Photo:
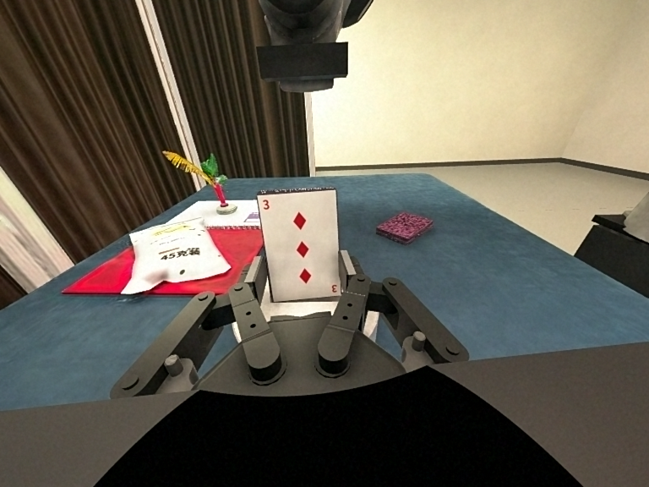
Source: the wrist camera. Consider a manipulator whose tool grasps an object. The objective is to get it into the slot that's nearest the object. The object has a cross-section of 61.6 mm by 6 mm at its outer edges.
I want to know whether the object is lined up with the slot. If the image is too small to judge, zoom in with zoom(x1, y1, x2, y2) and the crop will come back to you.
zoom(220, 150, 400, 330)
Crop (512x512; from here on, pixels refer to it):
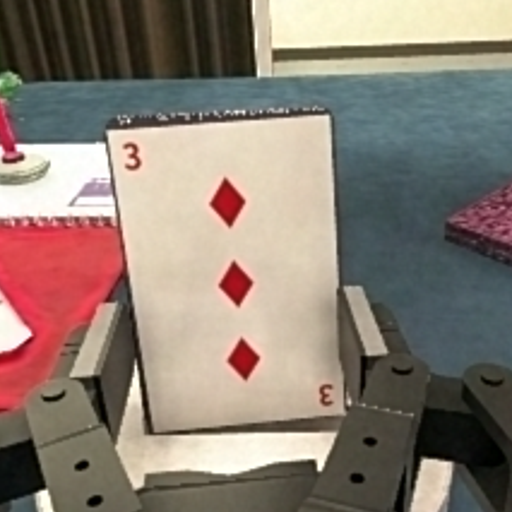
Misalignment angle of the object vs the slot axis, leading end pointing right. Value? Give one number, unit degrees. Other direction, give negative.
-1
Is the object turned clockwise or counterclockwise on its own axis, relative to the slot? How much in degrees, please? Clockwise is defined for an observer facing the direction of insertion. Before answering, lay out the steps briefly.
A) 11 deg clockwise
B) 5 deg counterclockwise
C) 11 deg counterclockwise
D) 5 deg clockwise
Across its leading end, its midline runs from (149, 429) to (343, 412)
Matched to the slot, that would run from (151, 424) to (344, 417)
So it's rolled about 5° counterclockwise
=> B
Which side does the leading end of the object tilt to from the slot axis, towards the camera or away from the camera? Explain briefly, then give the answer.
If it were straight, the object would be seen about 46° from end-on
It's seen about 59° from end-on
Its top leans 59 - 46 = 13° away from the camera, so its leading end points towards the camera
=> towards
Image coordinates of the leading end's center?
(247, 421)
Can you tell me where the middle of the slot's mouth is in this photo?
(247, 421)
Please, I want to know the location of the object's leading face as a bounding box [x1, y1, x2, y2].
[150, 409, 344, 434]
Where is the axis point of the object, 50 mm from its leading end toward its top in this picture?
(233, 263)
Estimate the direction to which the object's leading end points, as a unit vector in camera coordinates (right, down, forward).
[0.05, 0.95, 0.29]
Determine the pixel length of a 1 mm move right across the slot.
3.3
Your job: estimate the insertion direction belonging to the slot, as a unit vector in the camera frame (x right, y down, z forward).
[0.04, 0.86, 0.51]
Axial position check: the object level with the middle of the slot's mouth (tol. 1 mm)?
yes
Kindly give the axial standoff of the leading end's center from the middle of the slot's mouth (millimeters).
0.5 mm
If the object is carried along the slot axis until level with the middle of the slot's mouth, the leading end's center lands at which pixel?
(247, 422)
